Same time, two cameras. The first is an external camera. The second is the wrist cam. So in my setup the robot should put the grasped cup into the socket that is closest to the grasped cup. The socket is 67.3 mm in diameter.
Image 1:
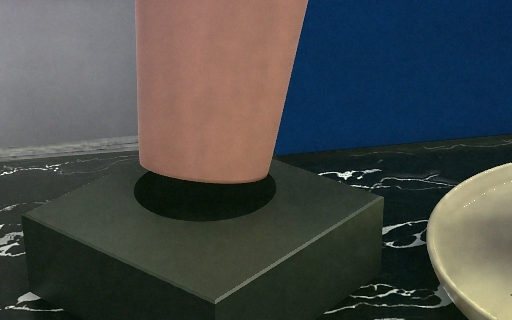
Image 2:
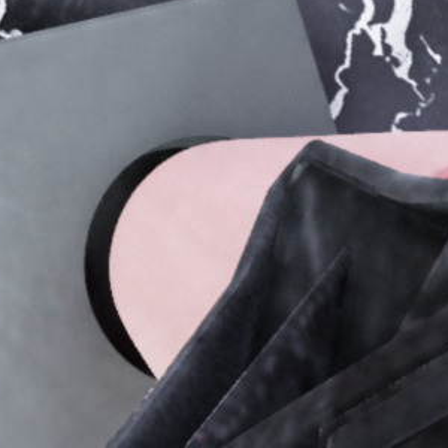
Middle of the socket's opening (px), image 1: (205, 187)
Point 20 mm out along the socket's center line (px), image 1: (204, 149)
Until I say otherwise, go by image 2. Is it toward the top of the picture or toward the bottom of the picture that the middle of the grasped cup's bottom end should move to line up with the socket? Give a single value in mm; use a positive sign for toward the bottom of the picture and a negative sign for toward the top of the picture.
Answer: 0.5
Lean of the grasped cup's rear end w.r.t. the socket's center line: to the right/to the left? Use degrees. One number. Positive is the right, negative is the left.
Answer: 7
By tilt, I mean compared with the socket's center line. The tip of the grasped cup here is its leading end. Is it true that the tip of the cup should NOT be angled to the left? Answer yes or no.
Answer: yes
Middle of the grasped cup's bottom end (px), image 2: (219, 255)
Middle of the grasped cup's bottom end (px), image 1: (203, 168)
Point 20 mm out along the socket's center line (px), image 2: (229, 256)
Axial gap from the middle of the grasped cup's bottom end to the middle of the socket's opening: 9.9 mm
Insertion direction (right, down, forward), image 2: [-0.32, 0.24, 0.92]
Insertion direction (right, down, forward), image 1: [0.01, 0.90, 0.43]
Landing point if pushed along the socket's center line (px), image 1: (204, 187)
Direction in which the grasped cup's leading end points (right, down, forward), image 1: [-0.11, 0.97, 0.21]
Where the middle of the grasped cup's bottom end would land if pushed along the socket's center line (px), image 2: (210, 257)
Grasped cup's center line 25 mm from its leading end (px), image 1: (209, 116)
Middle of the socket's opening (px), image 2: (209, 258)
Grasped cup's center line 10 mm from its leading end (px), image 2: (234, 263)
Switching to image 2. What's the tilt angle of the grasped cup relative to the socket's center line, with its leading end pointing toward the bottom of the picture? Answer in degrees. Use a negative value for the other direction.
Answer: -13
